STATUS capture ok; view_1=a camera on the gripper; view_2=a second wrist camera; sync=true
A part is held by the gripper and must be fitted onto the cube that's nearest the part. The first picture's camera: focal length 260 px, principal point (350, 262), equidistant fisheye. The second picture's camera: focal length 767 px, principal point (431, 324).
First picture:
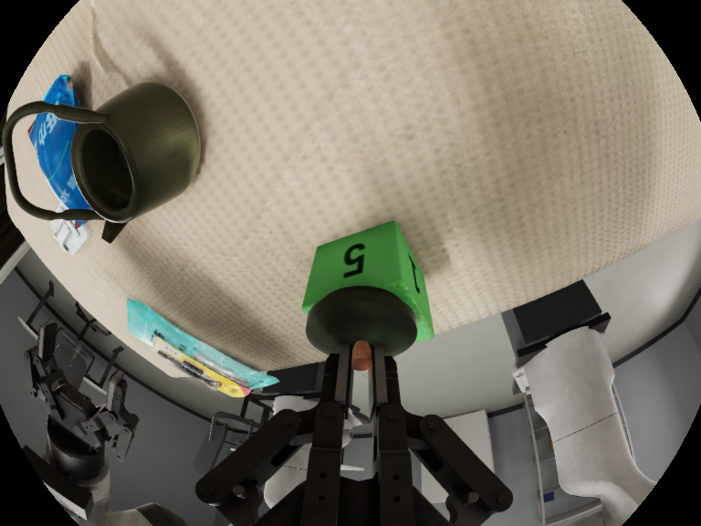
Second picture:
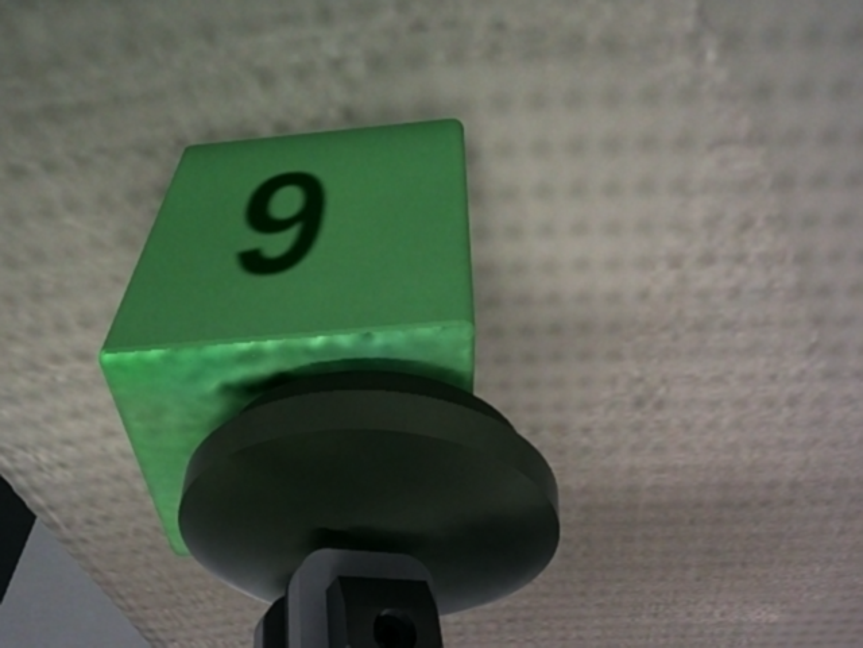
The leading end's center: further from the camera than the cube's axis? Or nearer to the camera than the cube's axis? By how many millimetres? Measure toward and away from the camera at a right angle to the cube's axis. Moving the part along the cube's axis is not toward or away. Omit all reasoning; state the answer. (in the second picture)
3.6 mm nearer
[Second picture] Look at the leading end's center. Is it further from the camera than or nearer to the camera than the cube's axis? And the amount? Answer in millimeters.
3.6 mm nearer
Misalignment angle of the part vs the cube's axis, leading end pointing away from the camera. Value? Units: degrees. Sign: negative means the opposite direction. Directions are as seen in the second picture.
-0.8
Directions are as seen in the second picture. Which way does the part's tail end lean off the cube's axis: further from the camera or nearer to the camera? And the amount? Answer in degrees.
0.8 degrees further
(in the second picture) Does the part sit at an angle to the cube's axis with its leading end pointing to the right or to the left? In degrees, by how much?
0.3 degrees right
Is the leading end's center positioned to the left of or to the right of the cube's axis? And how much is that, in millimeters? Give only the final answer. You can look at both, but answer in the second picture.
14.4 mm right
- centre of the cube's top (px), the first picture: (372, 326)
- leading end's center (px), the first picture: (361, 316)
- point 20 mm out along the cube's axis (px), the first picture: (371, 353)
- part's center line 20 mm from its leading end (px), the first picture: (361, 344)
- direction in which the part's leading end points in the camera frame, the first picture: [0.05, -0.66, 0.75]
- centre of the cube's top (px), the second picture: (298, 464)
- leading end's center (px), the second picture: (375, 468)
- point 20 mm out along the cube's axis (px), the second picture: (284, 562)
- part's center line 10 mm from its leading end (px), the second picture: (372, 516)
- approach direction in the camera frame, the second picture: [0.00, -0.71, 0.71]
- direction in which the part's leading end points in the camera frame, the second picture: [0.01, -0.72, 0.70]
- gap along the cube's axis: 1.9 mm
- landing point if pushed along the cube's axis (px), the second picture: (376, 460)
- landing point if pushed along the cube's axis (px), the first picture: (361, 314)
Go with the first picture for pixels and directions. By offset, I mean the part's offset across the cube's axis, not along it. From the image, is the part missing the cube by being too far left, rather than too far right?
Yes
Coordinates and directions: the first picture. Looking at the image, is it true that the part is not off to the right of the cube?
Yes
